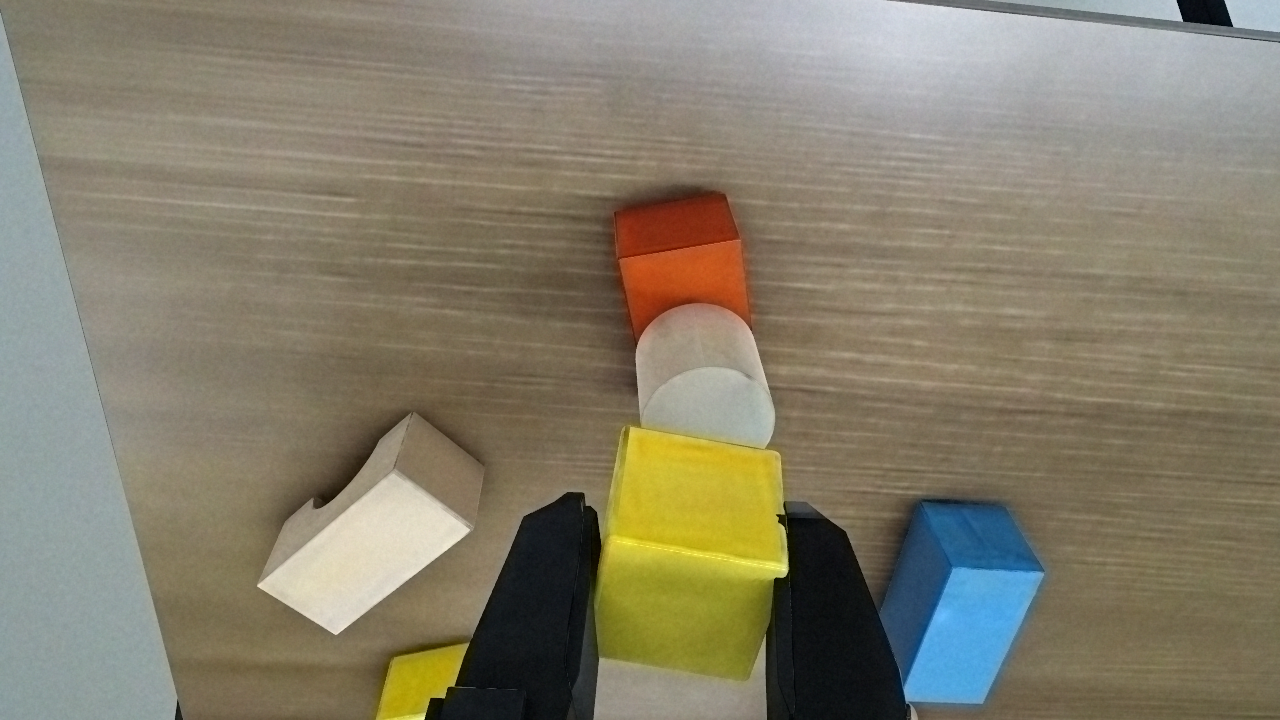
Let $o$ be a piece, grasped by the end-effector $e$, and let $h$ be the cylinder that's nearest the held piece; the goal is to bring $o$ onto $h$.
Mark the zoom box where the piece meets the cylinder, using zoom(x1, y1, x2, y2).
zoom(400, 190, 890, 680)
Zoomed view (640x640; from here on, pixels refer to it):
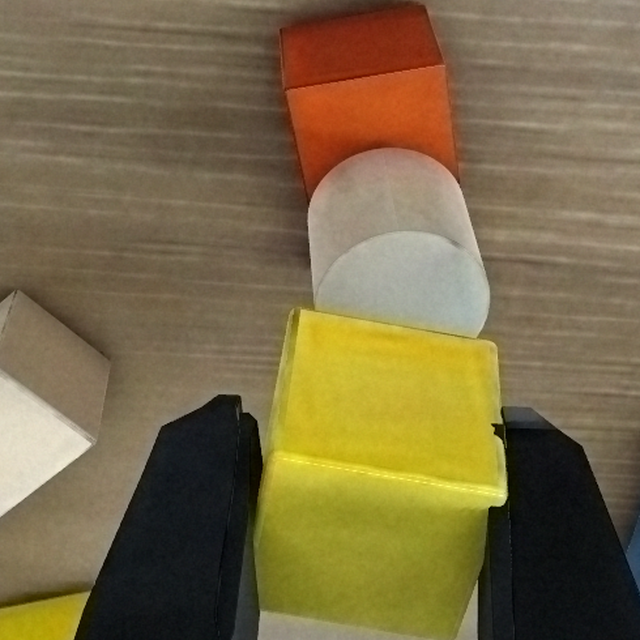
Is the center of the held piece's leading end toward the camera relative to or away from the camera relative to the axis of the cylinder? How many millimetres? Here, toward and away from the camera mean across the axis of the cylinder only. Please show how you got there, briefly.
Leading end at (375, 398), cylinder at (403, 307)
Gap along the axis ≈ 26.7 mm
Pushed straight on, it lands at (361, 294)
Its miss has a component of 19.2 px toward the camera
Scale that way ≈ 4.87 px/mm
Offset = 19.2 / 4.87 = 3.9 mm
Answer: 3.9 mm toward
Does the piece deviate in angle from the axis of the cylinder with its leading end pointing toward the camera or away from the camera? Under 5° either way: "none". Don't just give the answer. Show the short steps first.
If it were straight, the piece would be seen about 40° from end-on
It's seen about 42° from end-on
Its back end leans 42 - 40 = 2° away from the camera, so its leading end points toward the camera
Answer: none
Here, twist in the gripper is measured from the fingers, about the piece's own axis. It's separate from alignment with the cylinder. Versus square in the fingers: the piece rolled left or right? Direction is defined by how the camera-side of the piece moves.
right
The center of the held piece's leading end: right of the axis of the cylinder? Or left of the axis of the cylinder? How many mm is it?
6.6 mm left
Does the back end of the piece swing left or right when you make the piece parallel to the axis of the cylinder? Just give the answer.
right
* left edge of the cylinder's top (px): (315, 321)
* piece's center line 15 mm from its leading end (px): (372, 473)
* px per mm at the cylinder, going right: 6.0
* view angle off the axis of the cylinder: 36°
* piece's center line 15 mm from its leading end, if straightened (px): (385, 470)
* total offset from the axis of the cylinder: 7.7 mm
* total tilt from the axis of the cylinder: 7°
